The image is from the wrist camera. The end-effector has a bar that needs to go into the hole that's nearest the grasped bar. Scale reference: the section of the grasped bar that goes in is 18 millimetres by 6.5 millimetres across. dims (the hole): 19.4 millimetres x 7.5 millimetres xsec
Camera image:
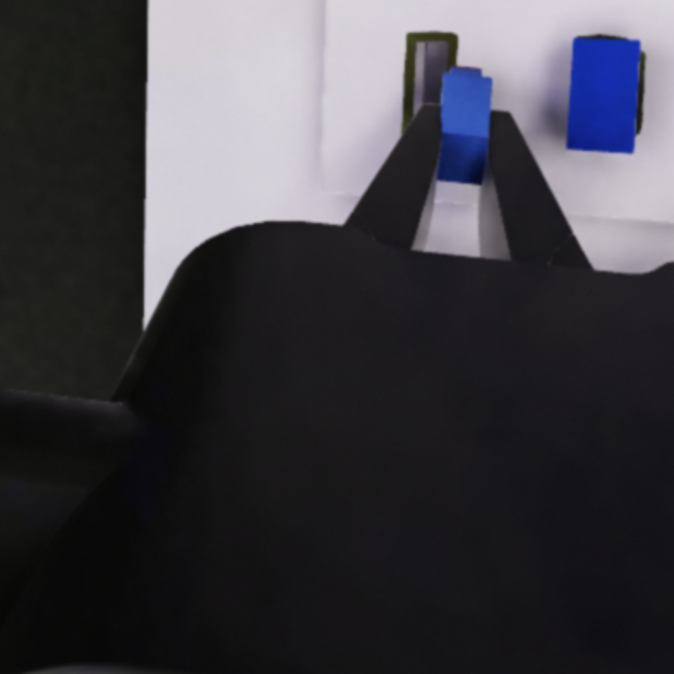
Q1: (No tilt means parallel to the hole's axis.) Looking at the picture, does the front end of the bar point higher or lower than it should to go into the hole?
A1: higher
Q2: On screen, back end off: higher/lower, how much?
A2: Lower, 19°
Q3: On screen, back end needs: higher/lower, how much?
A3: Higher, 19°
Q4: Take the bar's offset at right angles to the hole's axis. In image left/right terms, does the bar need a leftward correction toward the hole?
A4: Yes
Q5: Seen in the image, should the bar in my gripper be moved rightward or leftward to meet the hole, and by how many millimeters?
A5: Leftward, 7.8 mm
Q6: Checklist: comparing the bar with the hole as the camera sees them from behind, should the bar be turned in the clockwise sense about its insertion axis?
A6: No
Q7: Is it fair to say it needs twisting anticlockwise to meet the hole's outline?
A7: Yes
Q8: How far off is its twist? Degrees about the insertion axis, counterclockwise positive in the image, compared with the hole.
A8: -5
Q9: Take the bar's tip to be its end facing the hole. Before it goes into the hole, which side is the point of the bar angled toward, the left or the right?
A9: It's angled toward the left.
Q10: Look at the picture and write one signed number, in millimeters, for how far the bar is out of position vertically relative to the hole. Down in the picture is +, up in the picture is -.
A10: +4.3 mm
